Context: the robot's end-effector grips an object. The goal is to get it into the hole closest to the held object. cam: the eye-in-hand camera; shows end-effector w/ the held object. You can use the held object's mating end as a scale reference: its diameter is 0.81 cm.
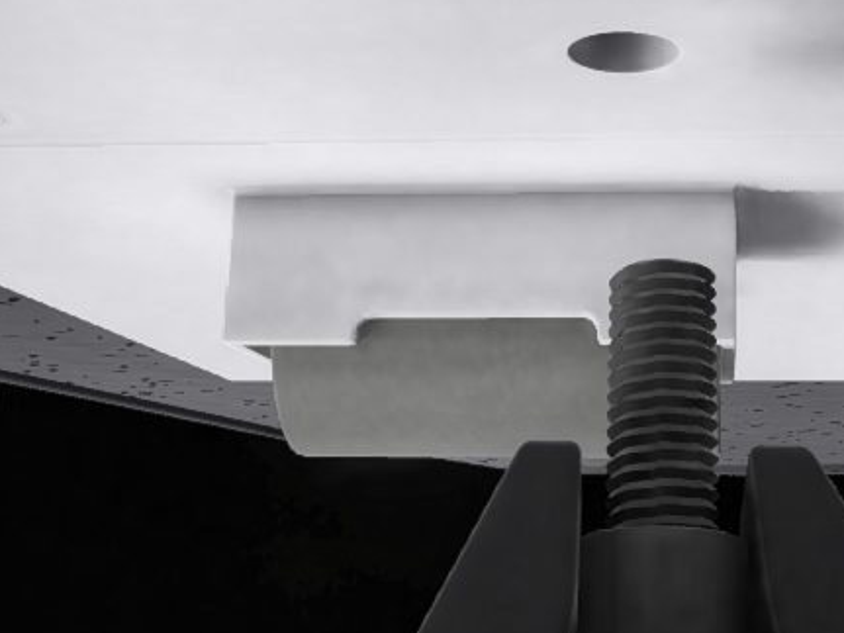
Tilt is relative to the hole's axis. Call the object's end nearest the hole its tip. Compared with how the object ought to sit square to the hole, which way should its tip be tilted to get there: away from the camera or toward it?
Toward it

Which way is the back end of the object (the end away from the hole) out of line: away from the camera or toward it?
Toward it

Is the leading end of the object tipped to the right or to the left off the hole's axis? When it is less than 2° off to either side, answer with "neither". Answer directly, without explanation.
neither

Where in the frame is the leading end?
[662, 277]

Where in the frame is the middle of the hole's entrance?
[623, 54]

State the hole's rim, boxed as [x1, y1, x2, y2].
[568, 34, 678, 73]

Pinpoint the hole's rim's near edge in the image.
[623, 33]

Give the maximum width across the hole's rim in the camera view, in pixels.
109 px

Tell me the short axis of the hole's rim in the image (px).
40 px

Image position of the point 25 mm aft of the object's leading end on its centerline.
[662, 613]

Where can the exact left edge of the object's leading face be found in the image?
[608, 277]

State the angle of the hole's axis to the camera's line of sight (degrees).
68.8°

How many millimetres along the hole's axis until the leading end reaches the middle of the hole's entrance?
18 mm

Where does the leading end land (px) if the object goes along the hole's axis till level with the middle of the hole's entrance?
[662, 53]

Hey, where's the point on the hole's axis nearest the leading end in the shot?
[621, 278]
